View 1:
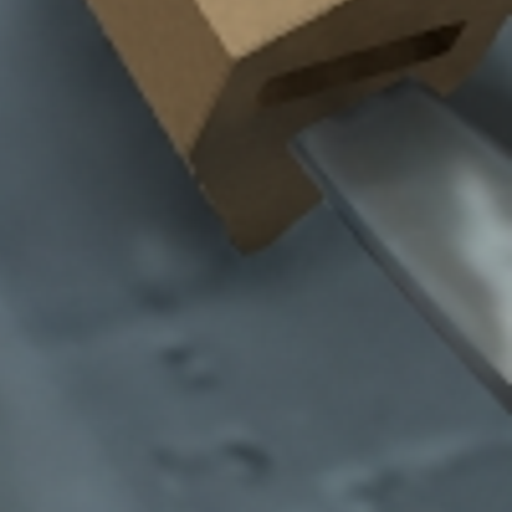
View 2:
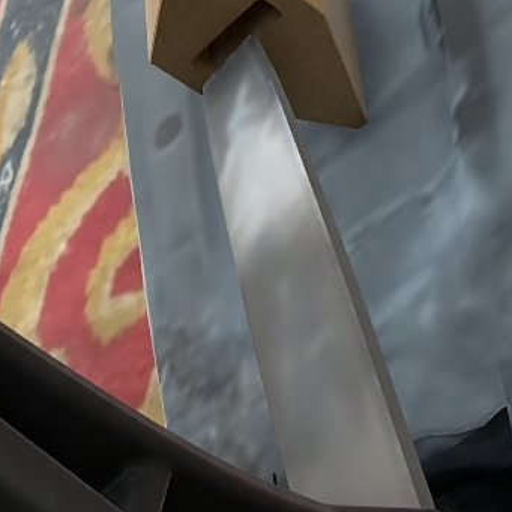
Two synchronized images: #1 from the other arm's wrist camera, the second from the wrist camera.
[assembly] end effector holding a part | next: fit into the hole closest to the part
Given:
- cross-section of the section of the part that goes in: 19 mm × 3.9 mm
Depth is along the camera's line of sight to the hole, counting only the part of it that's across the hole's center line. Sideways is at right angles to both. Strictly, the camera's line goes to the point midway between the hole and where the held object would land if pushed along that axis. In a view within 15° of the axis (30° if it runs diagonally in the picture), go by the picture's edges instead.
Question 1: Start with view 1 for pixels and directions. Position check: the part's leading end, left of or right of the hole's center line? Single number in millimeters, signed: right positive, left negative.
-3

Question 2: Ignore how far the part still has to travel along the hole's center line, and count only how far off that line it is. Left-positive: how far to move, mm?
-3 mm
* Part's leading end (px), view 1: (349, 108)
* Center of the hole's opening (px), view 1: (358, 66)
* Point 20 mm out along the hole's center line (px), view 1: (468, 233)
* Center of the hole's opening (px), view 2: (235, 38)
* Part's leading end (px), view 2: (229, 62)
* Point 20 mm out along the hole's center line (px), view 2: (243, 113)
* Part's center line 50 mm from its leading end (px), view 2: (277, 226)
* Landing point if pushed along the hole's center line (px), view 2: (228, 49)
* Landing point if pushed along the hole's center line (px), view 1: (329, 77)

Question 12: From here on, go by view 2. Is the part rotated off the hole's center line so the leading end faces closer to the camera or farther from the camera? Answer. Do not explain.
Farther

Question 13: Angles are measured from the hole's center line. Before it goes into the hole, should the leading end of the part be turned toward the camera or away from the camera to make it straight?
toward

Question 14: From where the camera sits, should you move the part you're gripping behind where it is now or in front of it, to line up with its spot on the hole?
In front

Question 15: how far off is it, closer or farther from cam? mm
farther, 2 mm
